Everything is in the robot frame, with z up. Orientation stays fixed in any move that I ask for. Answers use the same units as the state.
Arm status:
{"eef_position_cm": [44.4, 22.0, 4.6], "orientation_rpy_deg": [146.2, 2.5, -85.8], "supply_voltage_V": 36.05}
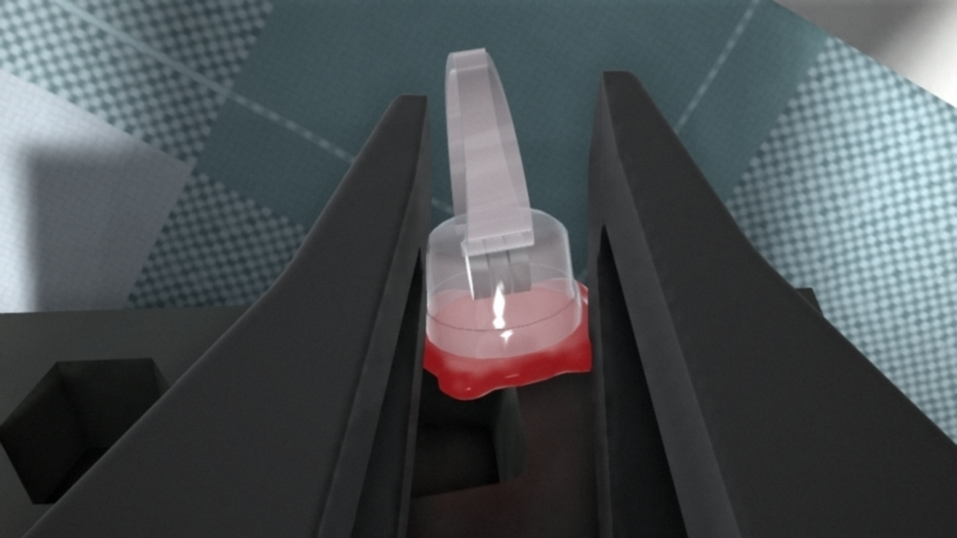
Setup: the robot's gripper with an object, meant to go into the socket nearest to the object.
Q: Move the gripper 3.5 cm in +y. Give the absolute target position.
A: [44.4, 25.5, 4.6]
